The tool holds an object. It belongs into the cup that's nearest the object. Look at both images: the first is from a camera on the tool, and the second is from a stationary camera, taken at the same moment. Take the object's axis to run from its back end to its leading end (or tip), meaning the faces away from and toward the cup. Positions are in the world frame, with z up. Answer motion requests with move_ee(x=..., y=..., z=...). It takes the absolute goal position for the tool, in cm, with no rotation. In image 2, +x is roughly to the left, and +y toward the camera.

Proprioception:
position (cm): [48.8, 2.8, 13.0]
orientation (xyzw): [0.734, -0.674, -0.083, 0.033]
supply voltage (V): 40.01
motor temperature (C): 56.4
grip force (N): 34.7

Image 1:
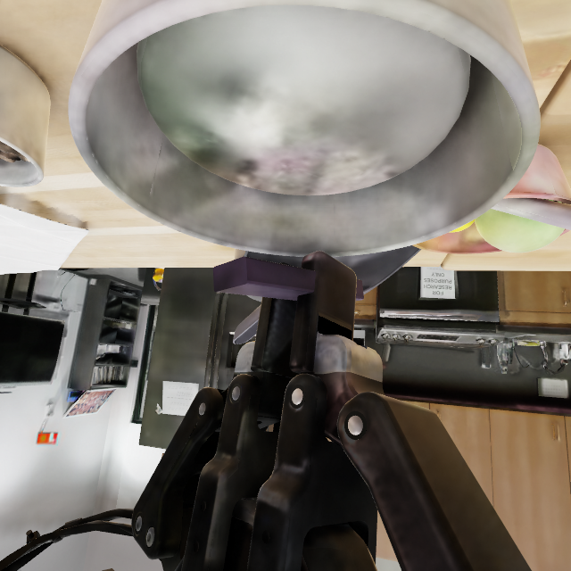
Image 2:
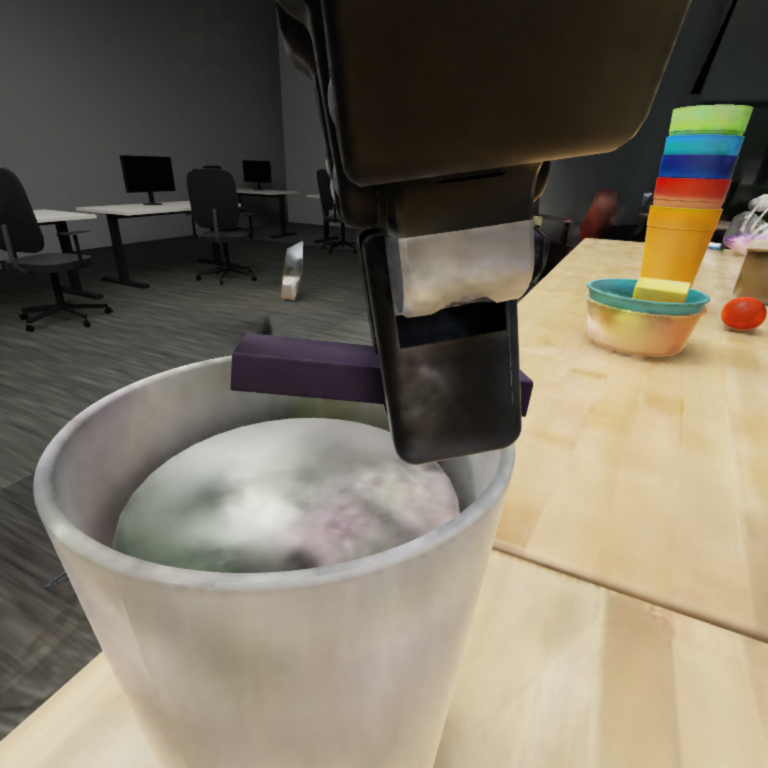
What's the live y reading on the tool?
2.8
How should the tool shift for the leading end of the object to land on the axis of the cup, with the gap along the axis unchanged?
move_ee(x=50.7, y=1.3, z=13.0)
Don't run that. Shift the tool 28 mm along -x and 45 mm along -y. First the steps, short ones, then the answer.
Now at [48.8, 2.8, 13.0]
Move by [-2.8, -4.5, 0.0]
x: 48.8 - 2.8 = 46.0
y: 2.8 - 4.5 = -1.7
z: 13.0 + 0.0 = 13.0
So: move_ee(x=46.0, y=-1.7, z=13.0)
